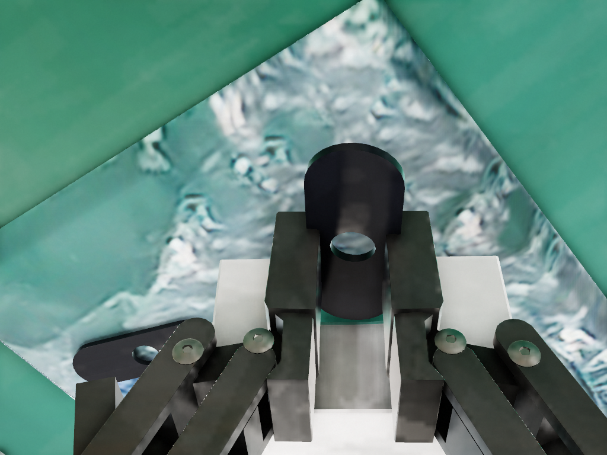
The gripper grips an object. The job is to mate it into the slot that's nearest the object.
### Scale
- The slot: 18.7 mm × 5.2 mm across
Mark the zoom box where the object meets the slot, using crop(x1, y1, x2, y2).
crop(210, 70, 540, 400)
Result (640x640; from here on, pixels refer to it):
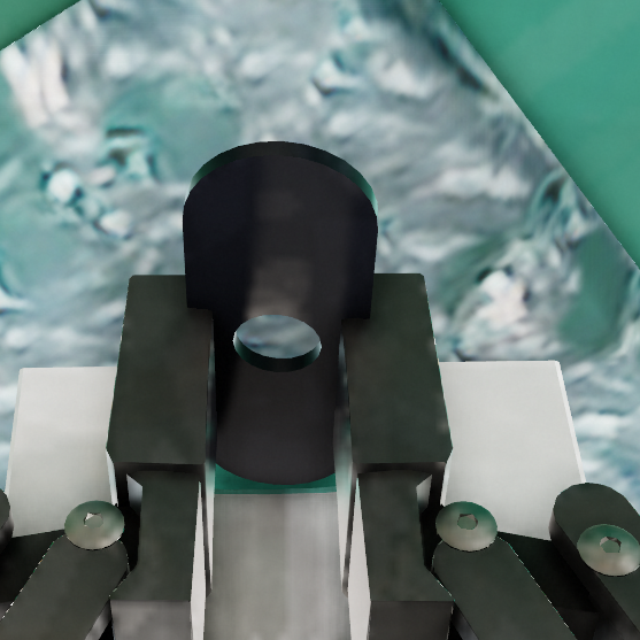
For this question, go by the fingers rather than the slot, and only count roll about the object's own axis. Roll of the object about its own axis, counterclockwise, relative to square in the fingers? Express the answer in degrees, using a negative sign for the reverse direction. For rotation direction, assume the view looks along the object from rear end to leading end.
-5
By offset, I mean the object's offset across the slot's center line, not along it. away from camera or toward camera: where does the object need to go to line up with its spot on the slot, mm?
away from camera, 2 mm
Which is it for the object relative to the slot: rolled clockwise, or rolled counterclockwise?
Clockwise
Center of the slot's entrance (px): (267, 467)
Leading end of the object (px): (275, 477)
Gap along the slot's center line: 1 mm
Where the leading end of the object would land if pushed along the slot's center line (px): (275, 483)
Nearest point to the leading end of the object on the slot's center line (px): (267, 461)
